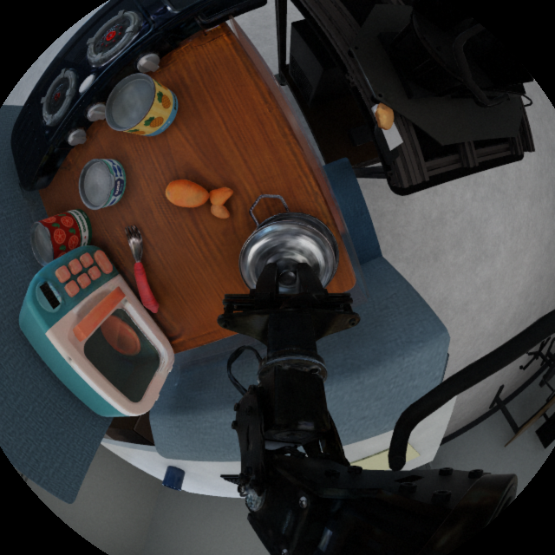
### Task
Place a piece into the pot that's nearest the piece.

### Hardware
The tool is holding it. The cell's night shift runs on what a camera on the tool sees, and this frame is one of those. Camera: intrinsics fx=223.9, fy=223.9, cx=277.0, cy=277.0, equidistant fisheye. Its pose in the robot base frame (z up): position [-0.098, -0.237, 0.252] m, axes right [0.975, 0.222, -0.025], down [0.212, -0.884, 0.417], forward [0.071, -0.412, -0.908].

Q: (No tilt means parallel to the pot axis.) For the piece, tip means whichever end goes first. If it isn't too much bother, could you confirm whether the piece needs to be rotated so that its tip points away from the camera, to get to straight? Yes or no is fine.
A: Yes
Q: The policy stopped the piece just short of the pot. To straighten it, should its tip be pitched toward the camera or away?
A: Its tip should be pitched away from the camera.
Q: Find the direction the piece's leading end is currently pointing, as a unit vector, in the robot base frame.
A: [-0.03, 0.14, -0.99]
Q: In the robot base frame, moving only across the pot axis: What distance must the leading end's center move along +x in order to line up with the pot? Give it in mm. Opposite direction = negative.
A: 5
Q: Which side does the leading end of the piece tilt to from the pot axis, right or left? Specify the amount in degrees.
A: Right, 0.9 deg
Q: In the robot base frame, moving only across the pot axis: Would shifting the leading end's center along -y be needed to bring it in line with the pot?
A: No
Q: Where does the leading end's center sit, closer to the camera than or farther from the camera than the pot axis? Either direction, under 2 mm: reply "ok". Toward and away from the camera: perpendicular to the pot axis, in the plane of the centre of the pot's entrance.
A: ok
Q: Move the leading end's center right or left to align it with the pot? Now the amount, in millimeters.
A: Right, 5 mm
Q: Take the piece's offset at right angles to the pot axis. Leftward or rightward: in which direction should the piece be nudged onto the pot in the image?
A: Rightward
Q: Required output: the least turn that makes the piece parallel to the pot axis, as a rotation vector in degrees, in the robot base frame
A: [-8, -2, 0]
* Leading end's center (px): [287, 265]
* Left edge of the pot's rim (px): [246, 263]
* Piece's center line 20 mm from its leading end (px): [288, 276]
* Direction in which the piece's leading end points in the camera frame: [0.03, -0.55, 0.84]
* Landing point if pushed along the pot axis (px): [287, 260]
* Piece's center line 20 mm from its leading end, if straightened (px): [288, 273]
